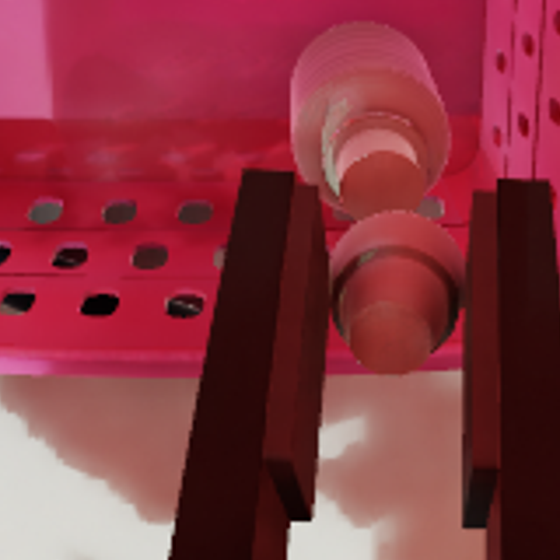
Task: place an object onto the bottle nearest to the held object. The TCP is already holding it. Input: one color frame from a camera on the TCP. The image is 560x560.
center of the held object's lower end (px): (397, 276)
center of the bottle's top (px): (381, 189)
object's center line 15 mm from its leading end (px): (393, 313)
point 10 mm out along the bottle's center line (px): (387, 216)
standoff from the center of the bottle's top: 29.7 mm
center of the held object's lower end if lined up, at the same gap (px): (400, 276)
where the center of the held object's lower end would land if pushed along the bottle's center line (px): (379, 189)
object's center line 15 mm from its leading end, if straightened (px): (409, 332)
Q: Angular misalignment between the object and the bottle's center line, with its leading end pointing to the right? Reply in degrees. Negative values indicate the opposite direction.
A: 6
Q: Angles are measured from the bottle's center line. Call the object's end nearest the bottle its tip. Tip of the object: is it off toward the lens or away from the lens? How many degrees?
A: Away from the lens, 12°
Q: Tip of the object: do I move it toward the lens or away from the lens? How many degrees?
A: Toward the lens, 12°
